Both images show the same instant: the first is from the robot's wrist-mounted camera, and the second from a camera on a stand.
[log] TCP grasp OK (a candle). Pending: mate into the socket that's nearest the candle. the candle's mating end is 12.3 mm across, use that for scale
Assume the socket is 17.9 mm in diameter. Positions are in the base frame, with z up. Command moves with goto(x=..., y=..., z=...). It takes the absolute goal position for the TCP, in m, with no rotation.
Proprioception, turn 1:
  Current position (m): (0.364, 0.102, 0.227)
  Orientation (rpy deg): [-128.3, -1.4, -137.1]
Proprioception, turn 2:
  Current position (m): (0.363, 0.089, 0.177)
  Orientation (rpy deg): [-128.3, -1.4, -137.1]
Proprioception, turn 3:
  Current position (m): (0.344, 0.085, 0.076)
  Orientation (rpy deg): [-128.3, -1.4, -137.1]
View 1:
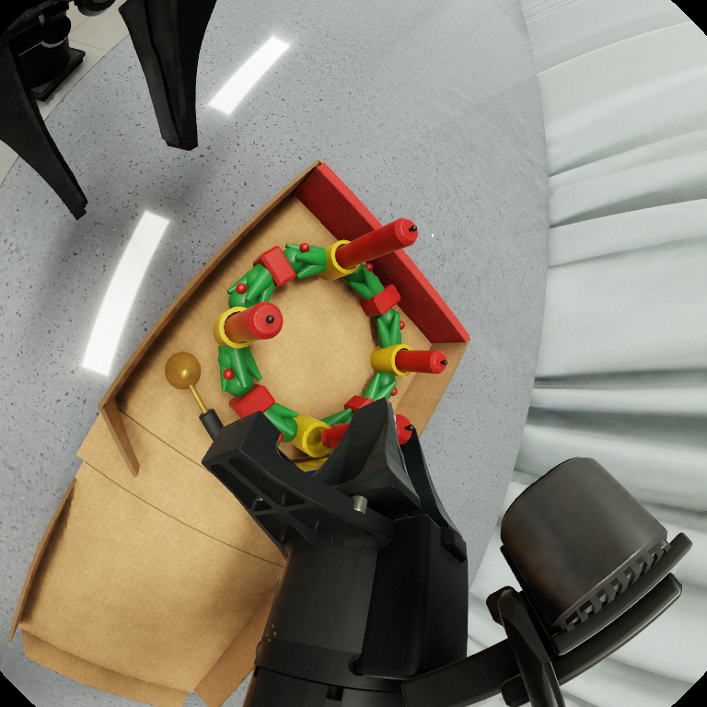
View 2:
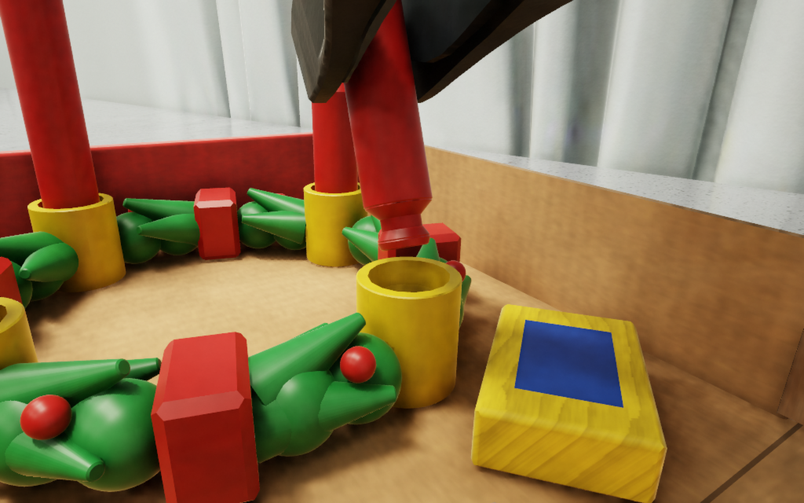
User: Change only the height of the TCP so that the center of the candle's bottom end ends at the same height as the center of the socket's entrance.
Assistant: goto(x=0.344, y=0.085, z=0.071)

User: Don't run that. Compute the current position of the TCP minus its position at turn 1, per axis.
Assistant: (-0.020, -0.017, -0.151)
